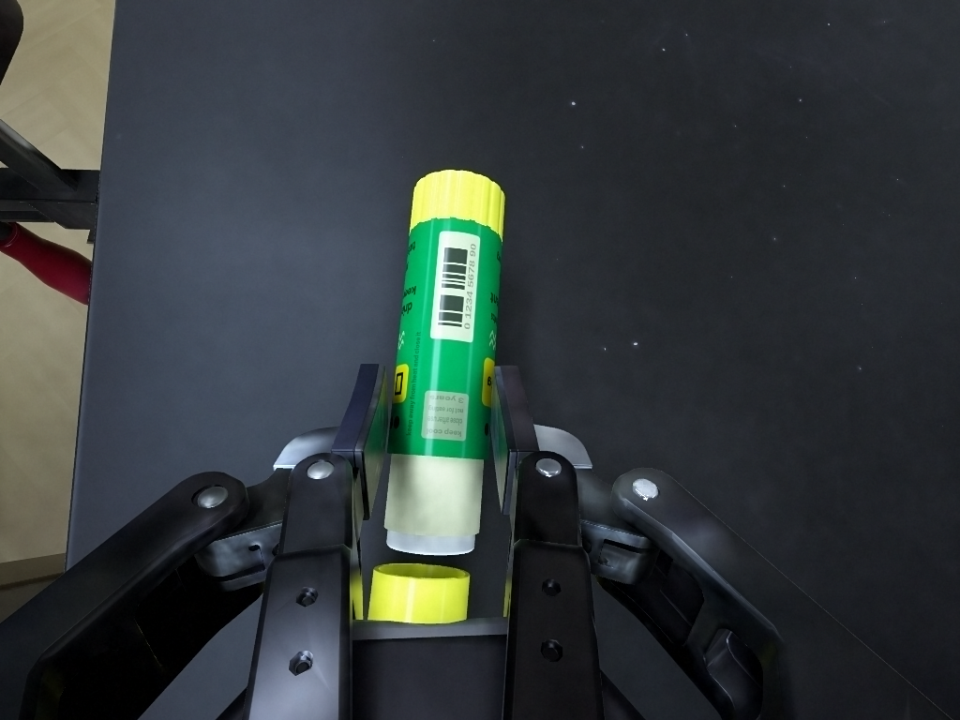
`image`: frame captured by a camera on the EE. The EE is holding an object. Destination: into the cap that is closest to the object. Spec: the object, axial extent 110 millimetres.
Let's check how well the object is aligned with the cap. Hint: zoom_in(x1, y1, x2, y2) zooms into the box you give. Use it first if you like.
zoom_in(250, 170, 760, 680)
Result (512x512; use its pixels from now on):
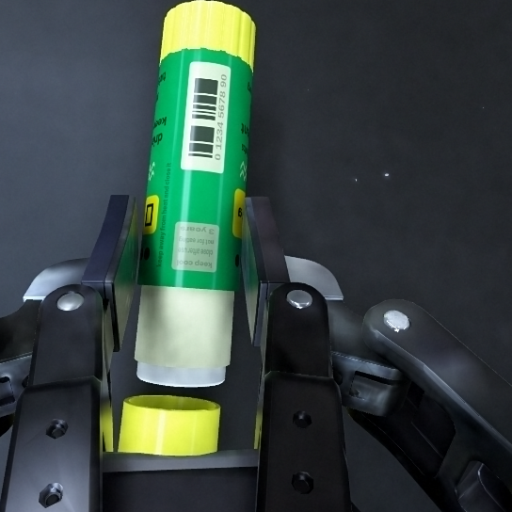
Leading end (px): [180, 378]
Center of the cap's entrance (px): [172, 402]
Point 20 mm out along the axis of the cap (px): [179, 337]
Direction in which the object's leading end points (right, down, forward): [-0.07, 0.98, -0.21]
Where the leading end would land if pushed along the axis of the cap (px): [177, 414]
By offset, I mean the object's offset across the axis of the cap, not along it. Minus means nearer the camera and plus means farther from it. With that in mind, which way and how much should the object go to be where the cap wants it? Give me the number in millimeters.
+21.6 mm
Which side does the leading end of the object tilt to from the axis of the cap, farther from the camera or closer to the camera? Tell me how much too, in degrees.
Farther, 4°
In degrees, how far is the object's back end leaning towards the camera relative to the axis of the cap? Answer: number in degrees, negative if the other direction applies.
4
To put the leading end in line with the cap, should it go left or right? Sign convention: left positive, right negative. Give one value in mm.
1.8
